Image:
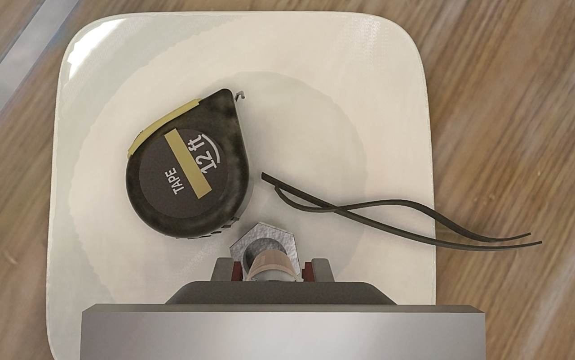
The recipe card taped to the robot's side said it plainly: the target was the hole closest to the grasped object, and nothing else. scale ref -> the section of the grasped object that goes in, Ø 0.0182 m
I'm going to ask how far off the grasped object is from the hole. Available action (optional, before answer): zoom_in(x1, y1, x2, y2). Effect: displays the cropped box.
zoom_in(240, 220, 340, 320)
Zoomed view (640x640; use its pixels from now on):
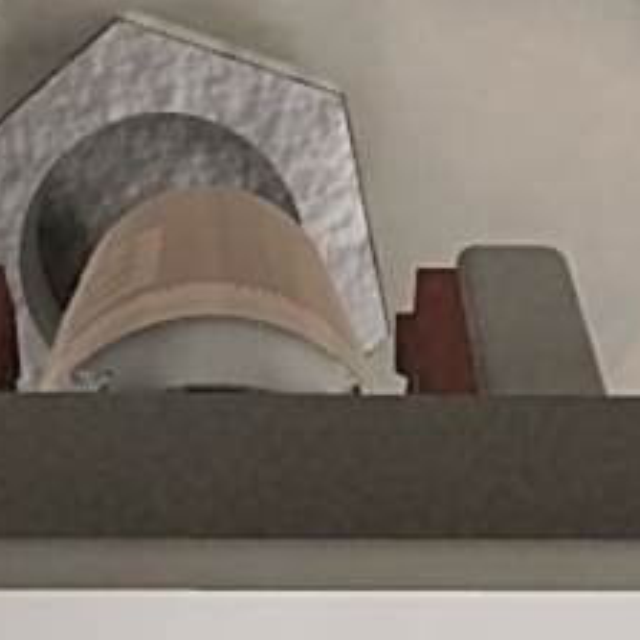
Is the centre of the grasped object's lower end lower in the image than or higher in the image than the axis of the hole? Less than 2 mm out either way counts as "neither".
Lower
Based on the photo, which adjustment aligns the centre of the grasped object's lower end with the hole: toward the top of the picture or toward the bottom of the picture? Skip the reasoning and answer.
Up
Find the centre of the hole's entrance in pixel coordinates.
(162, 257)
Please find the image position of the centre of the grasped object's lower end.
(206, 316)
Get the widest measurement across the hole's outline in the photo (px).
292 px
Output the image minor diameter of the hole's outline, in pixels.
284 px
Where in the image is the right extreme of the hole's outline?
(305, 256)
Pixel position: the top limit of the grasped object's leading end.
(207, 183)
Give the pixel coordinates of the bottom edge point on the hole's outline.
(161, 403)
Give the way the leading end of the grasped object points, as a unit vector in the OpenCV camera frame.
[-0.04, 0.08, 1.00]
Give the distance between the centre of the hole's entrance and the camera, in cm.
18.0 cm
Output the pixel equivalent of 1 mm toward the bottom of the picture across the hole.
13.9
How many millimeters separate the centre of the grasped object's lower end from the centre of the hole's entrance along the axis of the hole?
Hard to tell from nearly end-on: roughly 0 to 13 mm. A side view would help.
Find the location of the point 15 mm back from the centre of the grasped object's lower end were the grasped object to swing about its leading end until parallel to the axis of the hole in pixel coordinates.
(204, 348)
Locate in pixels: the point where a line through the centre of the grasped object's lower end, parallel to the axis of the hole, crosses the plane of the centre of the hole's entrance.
(207, 299)
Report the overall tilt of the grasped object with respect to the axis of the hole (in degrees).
1°
